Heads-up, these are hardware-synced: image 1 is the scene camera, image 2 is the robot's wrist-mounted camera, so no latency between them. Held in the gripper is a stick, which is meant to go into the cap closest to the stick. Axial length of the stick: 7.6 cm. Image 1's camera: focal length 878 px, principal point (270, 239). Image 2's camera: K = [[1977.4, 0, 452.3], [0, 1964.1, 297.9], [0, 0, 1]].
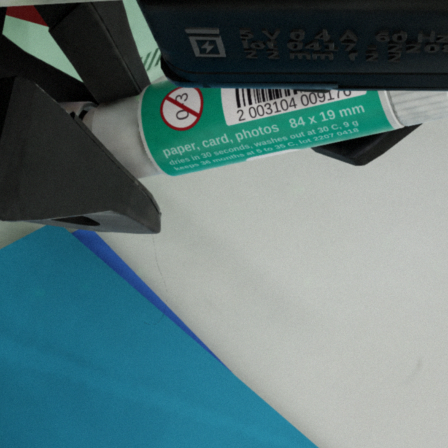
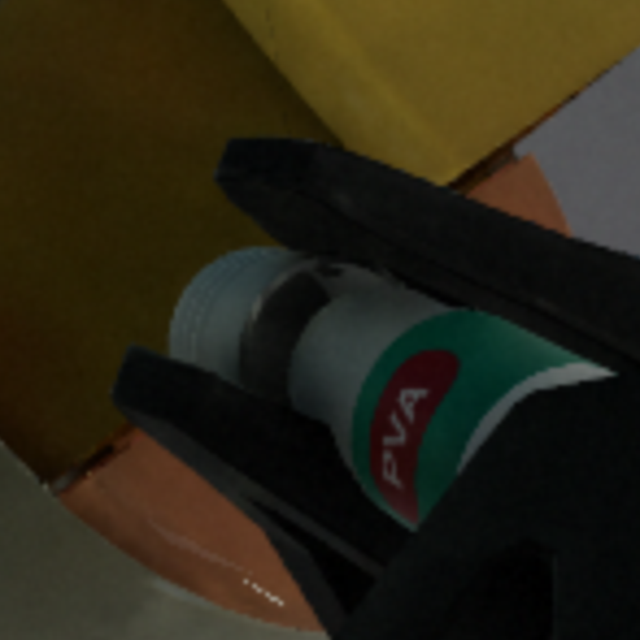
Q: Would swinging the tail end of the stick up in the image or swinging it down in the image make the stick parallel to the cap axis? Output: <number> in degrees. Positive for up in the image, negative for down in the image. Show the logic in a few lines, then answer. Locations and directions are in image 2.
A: Leading end at (360, 366)
10 mm back along its center line: (414, 397)
If it were straight, that would be at (406, 375)
The difference has a component of 20.6 px down in the image
At about 11.25 px/mm, that's 20.6 / 11.25 = 1.8 mm
Its tail end leans asin(1.8 / 10) = 10° that way, so its leading end points up in the image
Answer: 10
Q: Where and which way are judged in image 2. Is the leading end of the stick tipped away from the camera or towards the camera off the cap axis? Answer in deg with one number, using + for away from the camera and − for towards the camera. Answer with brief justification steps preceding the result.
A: Leading end at (360, 366)
10 mm back along its center line: (414, 397)
If it were straight, that would be at (406, 375)
The difference has a component of 12.8 px away from the camera
At about 10.16 px/mm, that's 12.8 / 10.16 = 1.3 mm
Its tail end leans asin(1.3 / 10) = 7° that way, so its leading end points towards the camera
Answer: -7
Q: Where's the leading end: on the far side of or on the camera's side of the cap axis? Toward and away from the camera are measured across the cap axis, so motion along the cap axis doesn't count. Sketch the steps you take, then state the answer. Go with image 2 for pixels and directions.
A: Image 2: leading end at (360, 366), cap at (334, 357)
Image 1: leading end at (100, 145), cap at (92, 147)
Let g be the gap along the axis, d the offset away from image 2's camera, and s the offset downward in image 2
s ≈ 0.4 mm
In image 2 it looks 2.5 mm out along the axis: 0.4 g + 0.92 d = 2.5
In image 1 it looks 1.7 mm out along the axis: 0.89 g - 0.45 d + 0.05 s = 1.7
Solving: g = 2.7 mm, d = 1.6 mm
Answer: far side
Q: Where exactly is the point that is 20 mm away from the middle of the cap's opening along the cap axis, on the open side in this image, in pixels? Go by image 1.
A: (179, 147)
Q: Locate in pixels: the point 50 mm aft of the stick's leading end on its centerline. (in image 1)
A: (319, 93)
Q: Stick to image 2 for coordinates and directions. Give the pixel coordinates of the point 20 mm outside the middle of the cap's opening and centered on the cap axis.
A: (428, 375)
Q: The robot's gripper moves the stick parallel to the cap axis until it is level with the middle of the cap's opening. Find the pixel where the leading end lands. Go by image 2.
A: (348, 364)
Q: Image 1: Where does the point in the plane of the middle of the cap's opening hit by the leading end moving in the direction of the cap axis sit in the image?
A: (88, 145)
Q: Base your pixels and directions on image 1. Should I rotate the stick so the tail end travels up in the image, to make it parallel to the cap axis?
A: no
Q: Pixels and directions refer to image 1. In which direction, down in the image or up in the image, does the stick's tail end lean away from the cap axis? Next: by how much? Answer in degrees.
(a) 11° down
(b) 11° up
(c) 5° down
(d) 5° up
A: b
